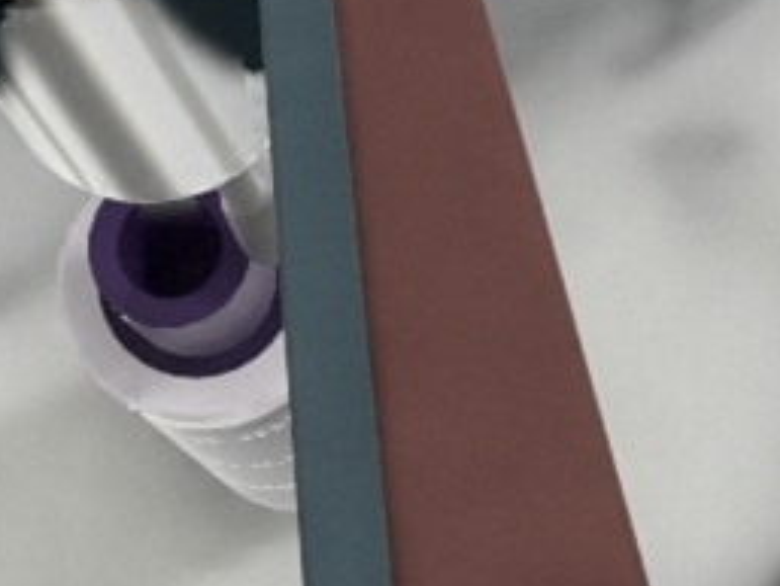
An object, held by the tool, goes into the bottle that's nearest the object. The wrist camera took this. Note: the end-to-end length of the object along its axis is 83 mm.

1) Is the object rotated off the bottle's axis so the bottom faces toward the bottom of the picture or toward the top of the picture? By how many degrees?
0 degrees

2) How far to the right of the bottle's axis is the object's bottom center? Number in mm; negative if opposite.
6.8

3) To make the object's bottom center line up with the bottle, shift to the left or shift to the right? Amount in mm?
Left, 6.8 mm

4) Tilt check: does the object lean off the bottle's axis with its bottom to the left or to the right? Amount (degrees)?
Right, 1 degree

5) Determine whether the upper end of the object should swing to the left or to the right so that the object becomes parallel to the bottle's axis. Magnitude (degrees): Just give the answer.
Right, 1 degree
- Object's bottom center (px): x=270, y=236
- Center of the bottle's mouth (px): x=169, y=245
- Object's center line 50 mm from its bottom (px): x=145, y=38
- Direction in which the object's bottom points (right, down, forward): [0.20, 0.32, 0.93]
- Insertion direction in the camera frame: [0.19, 0.32, 0.93]
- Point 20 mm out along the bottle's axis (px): x=122, y=179

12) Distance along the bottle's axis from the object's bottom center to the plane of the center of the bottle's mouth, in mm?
Can't tell exactly when looking along the axis: roughly 0 to 19 mm. A look from the side would settle it.
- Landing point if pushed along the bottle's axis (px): x=271, y=239
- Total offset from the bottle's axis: 6.8 mm
